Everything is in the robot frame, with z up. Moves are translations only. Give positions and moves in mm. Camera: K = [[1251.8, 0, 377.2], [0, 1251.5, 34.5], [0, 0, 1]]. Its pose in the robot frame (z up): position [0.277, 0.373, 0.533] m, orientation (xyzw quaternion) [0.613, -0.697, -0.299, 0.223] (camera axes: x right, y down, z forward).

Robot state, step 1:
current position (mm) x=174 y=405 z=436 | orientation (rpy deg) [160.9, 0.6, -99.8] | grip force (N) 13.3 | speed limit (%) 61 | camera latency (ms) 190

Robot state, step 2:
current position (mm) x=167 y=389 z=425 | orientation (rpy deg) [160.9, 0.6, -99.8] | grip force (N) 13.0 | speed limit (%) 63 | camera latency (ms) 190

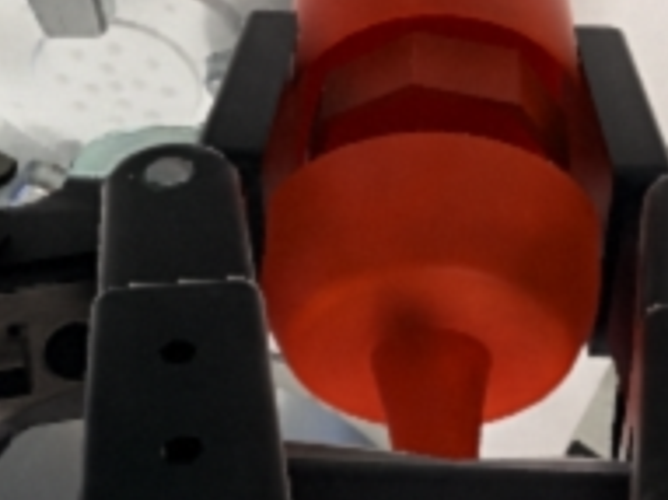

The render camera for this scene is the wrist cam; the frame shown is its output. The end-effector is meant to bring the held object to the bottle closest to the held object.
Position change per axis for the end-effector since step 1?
x=-7 y=-16 z=-11

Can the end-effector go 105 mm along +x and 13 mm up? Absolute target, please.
x=272 y=389 z=438
